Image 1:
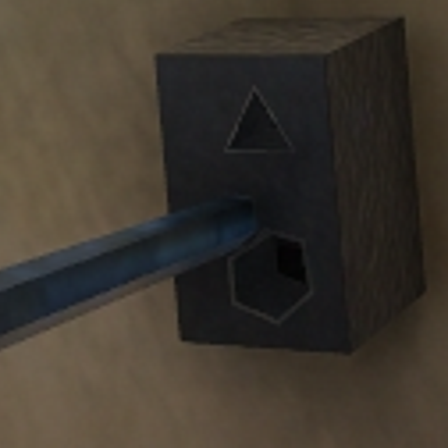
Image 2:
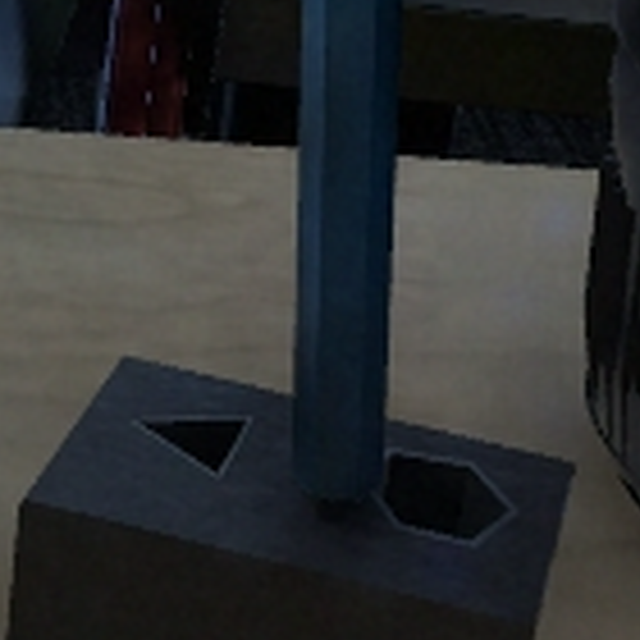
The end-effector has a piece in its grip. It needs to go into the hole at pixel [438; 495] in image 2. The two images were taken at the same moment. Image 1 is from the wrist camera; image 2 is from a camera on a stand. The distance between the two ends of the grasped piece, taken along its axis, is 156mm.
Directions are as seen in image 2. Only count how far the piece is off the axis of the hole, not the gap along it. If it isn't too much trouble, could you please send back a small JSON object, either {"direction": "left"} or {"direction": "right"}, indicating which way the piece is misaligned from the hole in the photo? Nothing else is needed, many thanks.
{"direction": "left"}

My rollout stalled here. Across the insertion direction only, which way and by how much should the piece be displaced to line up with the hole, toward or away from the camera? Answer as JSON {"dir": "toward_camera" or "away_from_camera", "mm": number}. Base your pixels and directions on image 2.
{"dir": "away_from_camera", "mm": 3.0}

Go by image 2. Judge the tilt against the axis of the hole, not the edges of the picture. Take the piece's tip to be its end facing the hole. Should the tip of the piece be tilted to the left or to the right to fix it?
The tip should be tilted to the left.

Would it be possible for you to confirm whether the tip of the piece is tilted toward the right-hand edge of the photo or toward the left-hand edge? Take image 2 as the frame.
It is tilted toward the right-hand edge.

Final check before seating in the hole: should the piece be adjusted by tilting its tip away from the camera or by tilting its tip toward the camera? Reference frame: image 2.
It should be adjusted by tilting its tip 9° away from the camera.

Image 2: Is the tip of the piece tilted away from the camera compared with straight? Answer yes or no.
no
